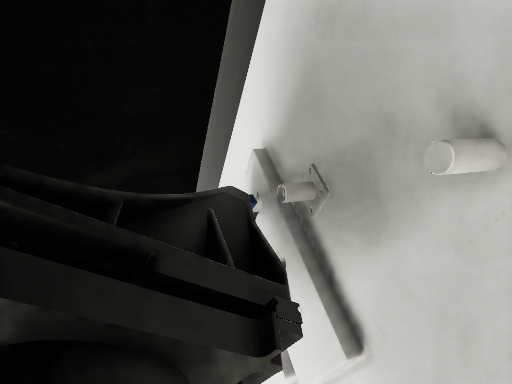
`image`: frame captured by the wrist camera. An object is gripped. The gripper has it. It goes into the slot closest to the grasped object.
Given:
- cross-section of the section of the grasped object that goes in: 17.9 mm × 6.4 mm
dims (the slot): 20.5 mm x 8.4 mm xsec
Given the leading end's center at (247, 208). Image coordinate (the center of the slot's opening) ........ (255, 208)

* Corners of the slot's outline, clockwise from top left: (257, 191), (262, 203), (253, 224), (249, 213)
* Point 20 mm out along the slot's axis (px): (222, 212)
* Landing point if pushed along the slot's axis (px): (255, 207)
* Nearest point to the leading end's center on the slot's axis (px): (247, 209)

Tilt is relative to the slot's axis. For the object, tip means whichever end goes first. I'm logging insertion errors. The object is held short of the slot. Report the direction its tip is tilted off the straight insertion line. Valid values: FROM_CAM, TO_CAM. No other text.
FROM_CAM

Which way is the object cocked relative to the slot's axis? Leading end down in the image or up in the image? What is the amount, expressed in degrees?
3.4 degrees down
